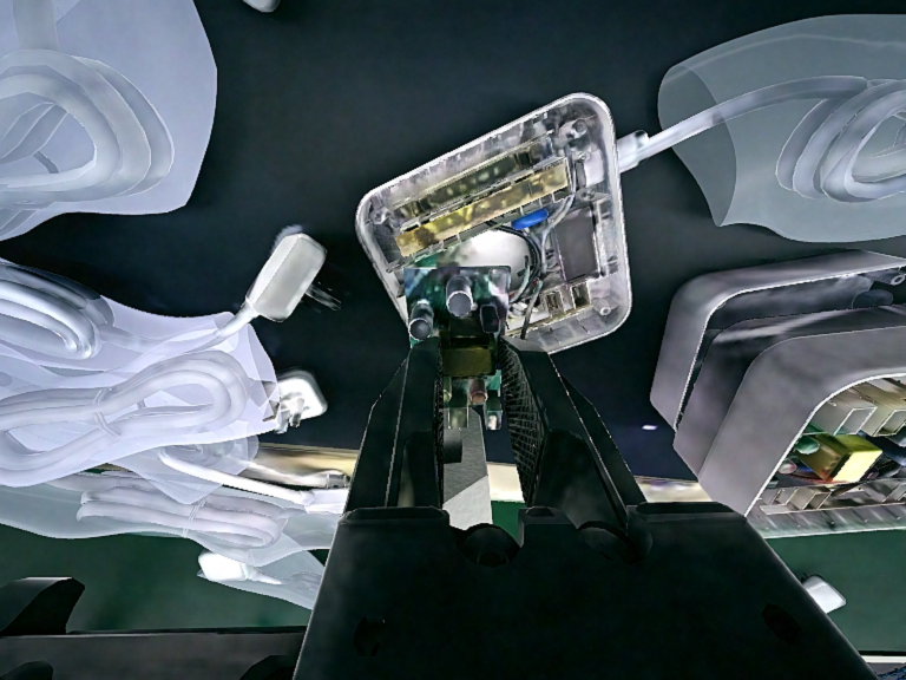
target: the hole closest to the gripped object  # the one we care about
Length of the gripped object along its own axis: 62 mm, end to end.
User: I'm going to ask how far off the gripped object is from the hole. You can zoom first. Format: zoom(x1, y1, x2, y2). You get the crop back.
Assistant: zoom(330, 240, 610, 520)
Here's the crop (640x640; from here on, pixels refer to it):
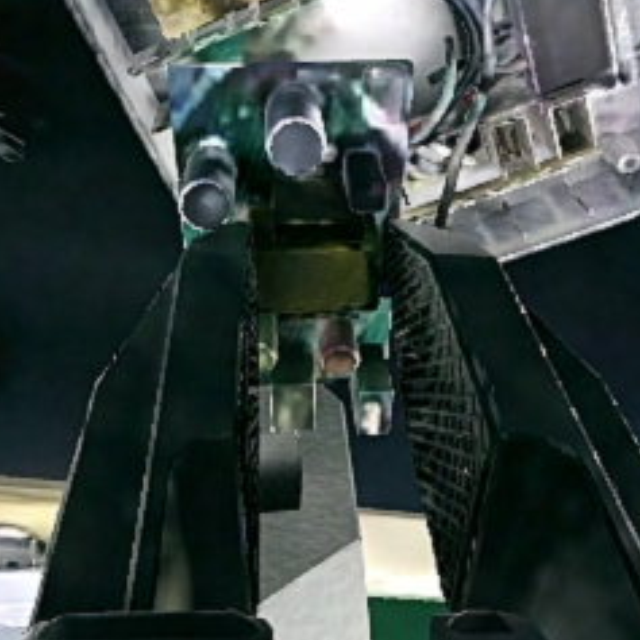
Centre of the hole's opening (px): (205, 476)
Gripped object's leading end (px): (292, 408)
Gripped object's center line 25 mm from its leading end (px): (292, 298)
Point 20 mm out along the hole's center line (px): (186, 402)
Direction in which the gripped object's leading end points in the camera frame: [0.01, 0.85, 0.53]
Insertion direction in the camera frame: [0.11, 0.85, 0.51]
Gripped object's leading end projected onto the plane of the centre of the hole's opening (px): (301, 468)
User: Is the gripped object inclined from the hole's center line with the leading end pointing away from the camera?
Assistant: Yes
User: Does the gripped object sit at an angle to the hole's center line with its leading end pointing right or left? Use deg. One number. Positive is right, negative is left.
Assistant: -6
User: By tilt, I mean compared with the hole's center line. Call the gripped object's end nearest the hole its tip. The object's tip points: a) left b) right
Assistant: a
